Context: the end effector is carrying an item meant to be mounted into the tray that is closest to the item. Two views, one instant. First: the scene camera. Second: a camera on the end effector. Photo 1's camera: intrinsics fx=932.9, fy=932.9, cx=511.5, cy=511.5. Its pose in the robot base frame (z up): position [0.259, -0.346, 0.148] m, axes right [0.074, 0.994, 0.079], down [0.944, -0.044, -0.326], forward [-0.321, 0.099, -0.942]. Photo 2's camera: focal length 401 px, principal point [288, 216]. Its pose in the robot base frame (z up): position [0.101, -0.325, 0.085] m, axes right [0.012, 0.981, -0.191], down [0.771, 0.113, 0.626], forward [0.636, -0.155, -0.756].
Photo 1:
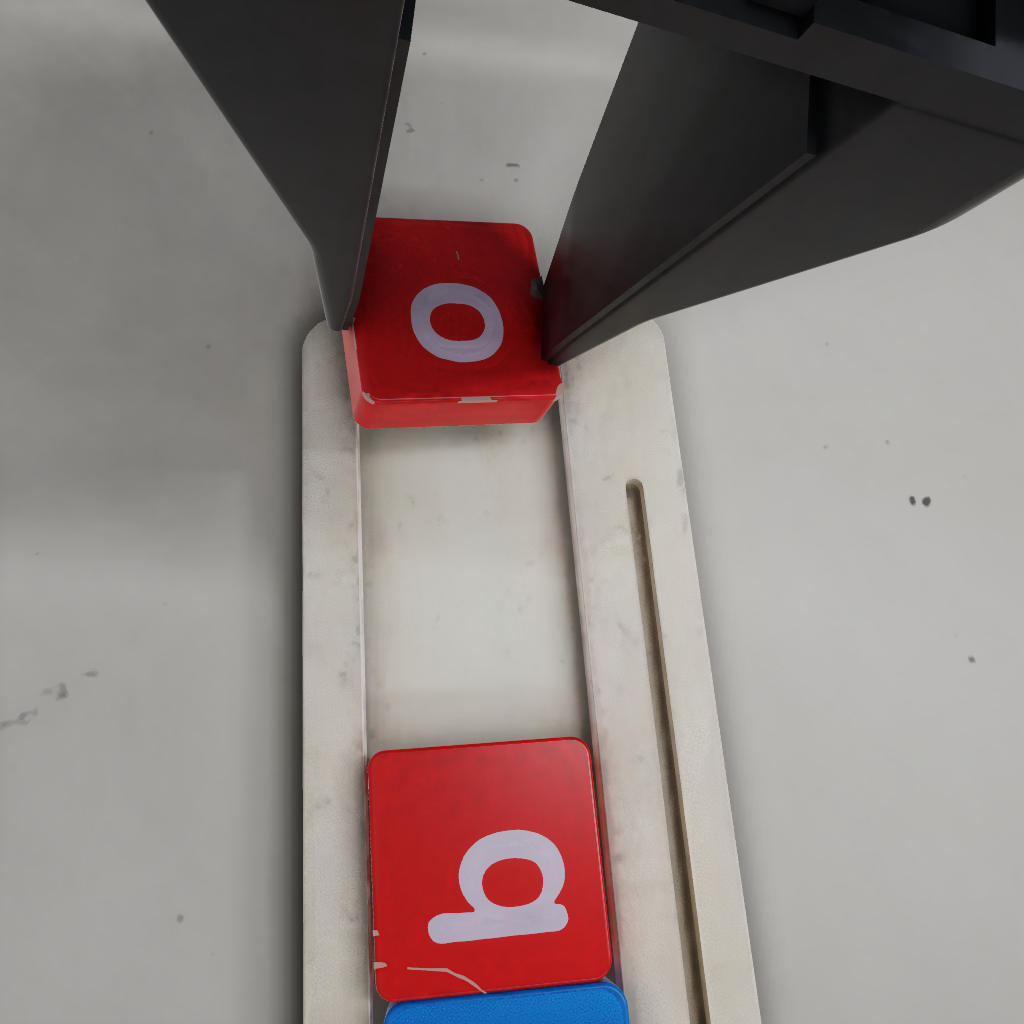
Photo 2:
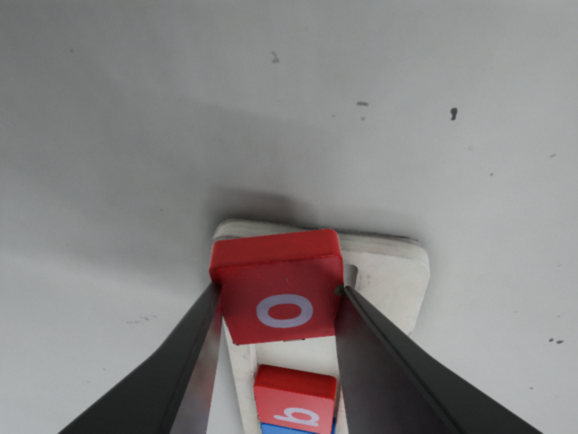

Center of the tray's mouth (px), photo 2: [296, 331]
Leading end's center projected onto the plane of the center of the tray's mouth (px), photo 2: [285, 263]
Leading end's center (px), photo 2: [281, 277]
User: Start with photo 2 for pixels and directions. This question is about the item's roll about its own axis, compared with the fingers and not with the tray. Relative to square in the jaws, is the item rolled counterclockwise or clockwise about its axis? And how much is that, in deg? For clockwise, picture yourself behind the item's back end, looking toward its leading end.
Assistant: Counterclockwise, 12°
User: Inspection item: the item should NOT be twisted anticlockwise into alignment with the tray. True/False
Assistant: True
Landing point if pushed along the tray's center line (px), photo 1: [439, 353]
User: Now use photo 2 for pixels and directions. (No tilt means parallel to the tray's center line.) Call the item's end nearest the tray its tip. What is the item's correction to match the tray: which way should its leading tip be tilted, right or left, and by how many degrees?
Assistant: Right, 13 degrees
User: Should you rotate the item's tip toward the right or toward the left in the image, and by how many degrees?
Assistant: Toward the right, 13°
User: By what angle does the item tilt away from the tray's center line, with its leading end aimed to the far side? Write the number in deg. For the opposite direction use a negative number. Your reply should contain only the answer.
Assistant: 3
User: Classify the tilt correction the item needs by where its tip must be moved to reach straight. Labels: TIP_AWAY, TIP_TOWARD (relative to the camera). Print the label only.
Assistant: TIP_TOWARD
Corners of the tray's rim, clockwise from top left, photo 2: [236, 249], [359, 265], [341, 392], [253, 376]
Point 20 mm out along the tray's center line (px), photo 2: [284, 388]
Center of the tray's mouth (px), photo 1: [469, 533]
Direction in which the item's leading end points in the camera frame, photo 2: [-0.04, -0.63, 0.78]
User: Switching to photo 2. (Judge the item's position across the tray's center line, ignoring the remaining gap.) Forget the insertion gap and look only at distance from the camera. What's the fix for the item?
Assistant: Move it away from the camera.
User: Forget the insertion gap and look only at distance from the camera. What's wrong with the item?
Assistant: Too close to the camera.
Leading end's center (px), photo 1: [439, 337]
